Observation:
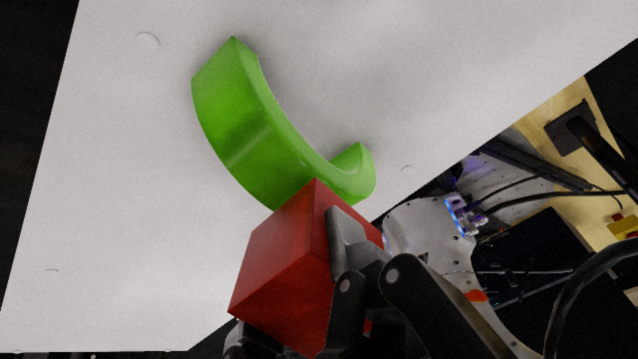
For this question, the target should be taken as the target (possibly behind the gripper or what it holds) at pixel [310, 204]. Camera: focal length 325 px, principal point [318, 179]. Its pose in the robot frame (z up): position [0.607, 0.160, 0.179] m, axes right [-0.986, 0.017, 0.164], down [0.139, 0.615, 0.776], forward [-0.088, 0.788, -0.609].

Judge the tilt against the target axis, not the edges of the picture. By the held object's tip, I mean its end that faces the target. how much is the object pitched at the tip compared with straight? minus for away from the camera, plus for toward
-21°
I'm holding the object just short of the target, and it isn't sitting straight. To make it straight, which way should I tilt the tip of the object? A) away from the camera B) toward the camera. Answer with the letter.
B
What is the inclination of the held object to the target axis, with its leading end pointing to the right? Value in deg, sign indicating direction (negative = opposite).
8
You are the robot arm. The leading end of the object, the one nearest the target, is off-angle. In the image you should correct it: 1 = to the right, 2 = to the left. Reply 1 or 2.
2
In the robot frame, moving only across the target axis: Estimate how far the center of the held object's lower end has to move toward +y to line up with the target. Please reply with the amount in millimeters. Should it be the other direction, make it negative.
2.1
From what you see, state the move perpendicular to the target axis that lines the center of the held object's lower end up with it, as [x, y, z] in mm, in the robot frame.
[0.2, 2.1, 0.0]
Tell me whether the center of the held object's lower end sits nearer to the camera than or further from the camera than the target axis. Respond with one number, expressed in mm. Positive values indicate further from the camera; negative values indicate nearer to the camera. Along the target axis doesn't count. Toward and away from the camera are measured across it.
-2.1
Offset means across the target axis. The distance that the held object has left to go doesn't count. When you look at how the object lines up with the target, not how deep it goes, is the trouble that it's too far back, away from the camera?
No
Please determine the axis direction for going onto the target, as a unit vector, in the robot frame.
[0.00, 0.00, -1.00]
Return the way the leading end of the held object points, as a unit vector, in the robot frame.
[-0.17, 0.34, -0.92]
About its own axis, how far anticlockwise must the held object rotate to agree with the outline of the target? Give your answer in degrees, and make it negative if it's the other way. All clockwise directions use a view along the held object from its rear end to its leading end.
-4
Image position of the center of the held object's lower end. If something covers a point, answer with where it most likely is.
[316, 231]
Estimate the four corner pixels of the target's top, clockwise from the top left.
[271, 213], [323, 179], [349, 195], [299, 225]
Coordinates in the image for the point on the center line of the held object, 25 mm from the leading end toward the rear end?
[314, 266]
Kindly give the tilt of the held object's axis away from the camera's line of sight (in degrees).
41 deg
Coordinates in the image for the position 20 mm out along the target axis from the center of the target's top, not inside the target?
[315, 234]
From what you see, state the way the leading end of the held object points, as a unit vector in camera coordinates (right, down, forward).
[0.02, -0.53, 0.85]
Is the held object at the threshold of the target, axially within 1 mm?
No
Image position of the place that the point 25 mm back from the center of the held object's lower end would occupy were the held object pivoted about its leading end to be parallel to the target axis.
[323, 275]
